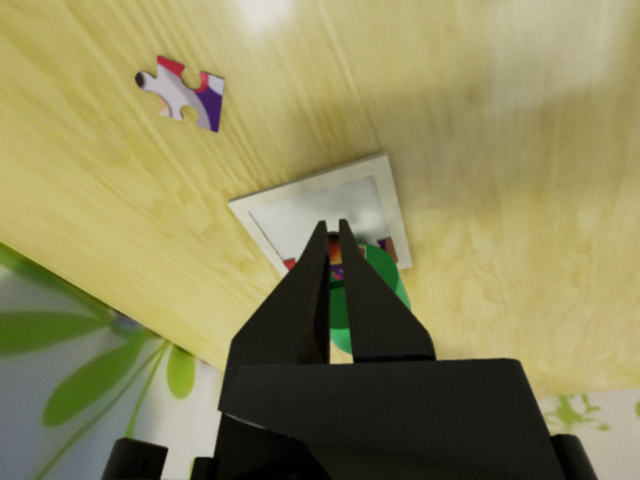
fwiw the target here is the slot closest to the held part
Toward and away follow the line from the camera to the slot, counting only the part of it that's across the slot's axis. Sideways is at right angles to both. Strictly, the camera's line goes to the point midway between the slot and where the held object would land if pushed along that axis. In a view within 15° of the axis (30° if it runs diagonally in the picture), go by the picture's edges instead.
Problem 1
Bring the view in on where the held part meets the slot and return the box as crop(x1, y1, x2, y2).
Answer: crop(270, 160, 440, 330)
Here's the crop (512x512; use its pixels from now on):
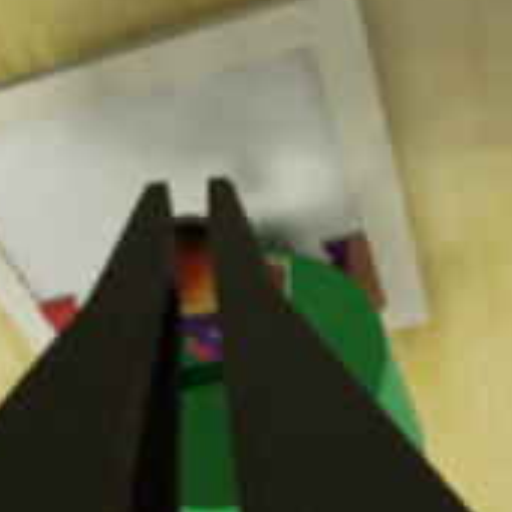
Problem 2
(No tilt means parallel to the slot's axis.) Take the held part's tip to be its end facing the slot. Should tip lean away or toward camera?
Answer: toward
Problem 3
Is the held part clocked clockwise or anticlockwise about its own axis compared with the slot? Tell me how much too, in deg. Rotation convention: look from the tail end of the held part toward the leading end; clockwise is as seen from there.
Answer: 12.5° clockwise
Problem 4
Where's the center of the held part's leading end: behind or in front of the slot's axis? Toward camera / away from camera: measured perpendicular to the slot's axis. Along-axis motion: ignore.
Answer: In front
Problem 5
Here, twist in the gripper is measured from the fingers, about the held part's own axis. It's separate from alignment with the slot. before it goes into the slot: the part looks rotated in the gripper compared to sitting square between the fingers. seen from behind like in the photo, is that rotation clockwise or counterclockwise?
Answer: clockwise
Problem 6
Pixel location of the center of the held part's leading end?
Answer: (215, 356)
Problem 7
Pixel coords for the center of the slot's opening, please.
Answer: (233, 367)
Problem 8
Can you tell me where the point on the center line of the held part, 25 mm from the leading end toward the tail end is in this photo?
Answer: (205, 297)
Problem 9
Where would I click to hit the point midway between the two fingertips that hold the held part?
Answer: (191, 205)
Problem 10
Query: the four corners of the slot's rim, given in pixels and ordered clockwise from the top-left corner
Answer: (162, 373), (306, 338), (309, 361), (162, 395)
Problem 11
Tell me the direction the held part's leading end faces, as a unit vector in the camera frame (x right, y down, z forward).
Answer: [0.13, 0.54, 0.83]
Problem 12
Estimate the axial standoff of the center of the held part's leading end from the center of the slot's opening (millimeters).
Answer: 11.6
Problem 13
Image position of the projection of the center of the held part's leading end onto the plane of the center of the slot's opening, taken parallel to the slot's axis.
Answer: (234, 386)
